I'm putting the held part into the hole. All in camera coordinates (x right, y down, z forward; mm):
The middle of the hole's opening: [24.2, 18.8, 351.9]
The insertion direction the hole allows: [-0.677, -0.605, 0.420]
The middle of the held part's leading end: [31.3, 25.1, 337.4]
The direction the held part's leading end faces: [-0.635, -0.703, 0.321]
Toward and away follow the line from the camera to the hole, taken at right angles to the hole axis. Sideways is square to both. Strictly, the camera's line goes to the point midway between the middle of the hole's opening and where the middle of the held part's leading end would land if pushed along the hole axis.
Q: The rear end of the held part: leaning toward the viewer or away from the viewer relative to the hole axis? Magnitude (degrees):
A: away, 5.9°

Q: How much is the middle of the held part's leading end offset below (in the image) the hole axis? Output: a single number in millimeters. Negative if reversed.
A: 0

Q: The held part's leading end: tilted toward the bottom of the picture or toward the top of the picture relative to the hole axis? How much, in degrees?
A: up, 5.8°

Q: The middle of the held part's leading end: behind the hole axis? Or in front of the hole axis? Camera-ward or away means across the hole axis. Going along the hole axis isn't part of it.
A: in front
